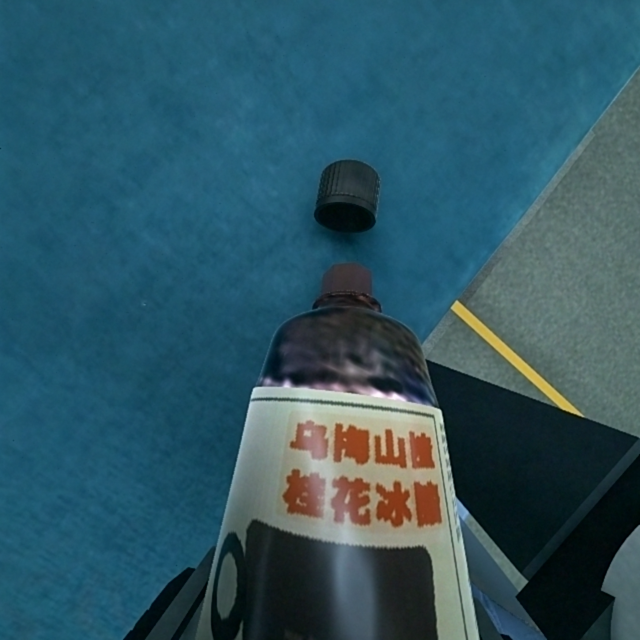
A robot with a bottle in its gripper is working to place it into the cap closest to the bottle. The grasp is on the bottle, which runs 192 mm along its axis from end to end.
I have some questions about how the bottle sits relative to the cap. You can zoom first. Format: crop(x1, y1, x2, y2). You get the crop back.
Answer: crop(150, 110, 530, 490)
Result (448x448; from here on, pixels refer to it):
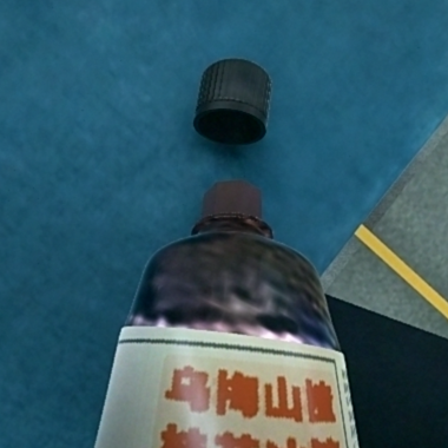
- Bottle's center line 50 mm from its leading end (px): (228, 320)
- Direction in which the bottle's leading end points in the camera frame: [0.09, -0.88, 0.46]

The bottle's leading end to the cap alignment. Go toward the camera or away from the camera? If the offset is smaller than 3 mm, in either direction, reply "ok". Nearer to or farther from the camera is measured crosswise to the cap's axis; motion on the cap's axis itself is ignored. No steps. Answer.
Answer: ok

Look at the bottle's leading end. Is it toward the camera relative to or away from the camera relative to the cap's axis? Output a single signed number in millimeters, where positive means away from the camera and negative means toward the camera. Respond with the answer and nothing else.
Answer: +1

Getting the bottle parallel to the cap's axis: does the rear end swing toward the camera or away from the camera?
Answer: Away

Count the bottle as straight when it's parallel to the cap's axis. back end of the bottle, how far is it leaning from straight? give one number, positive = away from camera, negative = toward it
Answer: -27°
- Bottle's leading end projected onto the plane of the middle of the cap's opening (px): (243, 132)
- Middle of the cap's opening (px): (229, 129)
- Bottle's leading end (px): (232, 199)

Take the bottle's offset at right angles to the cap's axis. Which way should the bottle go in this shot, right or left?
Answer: It should go left.

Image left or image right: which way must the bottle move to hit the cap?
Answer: Image left
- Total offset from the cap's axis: 6 mm
